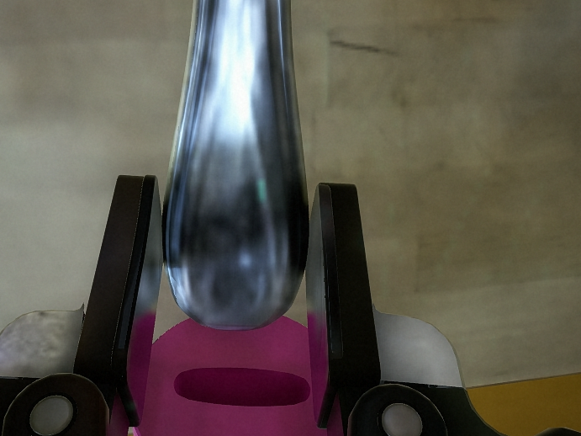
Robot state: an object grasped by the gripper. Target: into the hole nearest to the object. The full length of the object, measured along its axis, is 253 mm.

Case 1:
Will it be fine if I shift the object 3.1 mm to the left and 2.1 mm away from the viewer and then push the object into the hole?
Not yet. That move goes the wrong way. Tilt the object's back end 9° toward the viewer, pivoting on its leading end. Shift the object 3.1 mm to the right and 2.1 mm away from the viewer. Then guide it straight in.

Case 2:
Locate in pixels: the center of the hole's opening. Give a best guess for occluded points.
(242, 386)

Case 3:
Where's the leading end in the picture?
(232, 328)

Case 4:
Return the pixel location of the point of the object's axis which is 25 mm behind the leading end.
(236, 224)

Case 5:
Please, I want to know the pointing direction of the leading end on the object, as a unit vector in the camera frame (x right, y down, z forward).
[-0.05, 0.88, 0.48]

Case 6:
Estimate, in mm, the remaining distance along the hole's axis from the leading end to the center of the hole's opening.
22.3 mm

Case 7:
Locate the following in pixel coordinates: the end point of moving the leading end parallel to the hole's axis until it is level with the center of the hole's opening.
(229, 393)

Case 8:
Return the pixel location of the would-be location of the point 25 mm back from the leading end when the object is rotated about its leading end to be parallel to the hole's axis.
(236, 235)
